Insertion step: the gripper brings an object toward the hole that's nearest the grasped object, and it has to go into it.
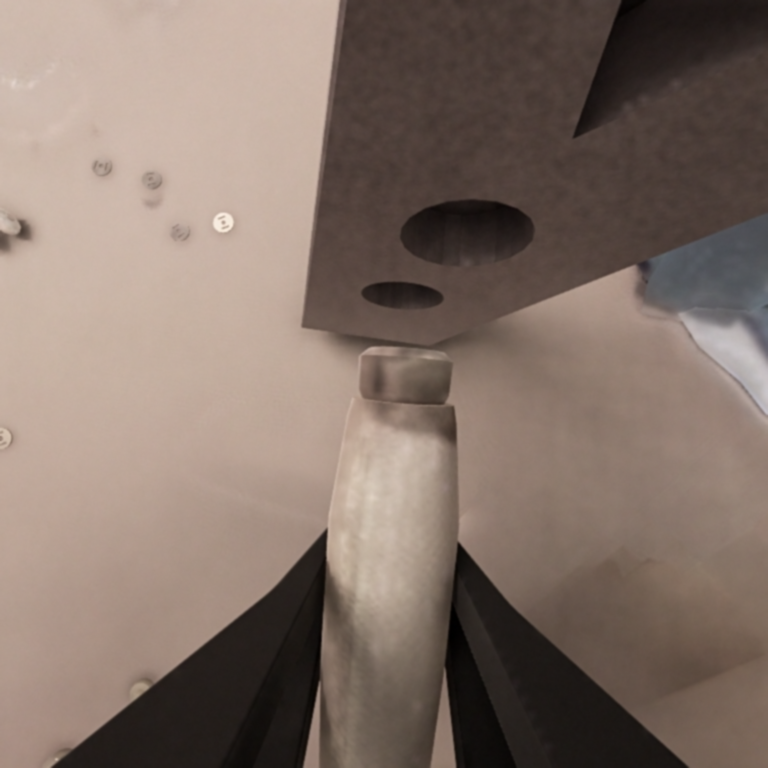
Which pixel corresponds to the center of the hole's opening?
[464, 239]

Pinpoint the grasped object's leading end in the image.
[406, 351]

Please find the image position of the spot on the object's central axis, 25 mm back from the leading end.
[398, 454]

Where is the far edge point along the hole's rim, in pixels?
[458, 266]

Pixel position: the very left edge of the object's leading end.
[363, 348]

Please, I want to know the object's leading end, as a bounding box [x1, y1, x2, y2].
[362, 345, 451, 355]

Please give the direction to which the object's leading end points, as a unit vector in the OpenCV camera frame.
[0.08, -1.00, -0.02]

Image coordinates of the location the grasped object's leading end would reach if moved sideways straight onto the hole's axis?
[456, 350]

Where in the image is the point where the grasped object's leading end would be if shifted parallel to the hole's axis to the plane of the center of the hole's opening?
[415, 249]

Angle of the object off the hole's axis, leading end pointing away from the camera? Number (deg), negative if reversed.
-5

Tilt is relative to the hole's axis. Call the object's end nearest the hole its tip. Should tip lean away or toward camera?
away

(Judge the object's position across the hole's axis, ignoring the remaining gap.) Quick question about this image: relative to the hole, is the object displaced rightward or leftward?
It's displaced leftward.

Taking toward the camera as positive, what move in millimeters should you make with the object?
5.3 mm
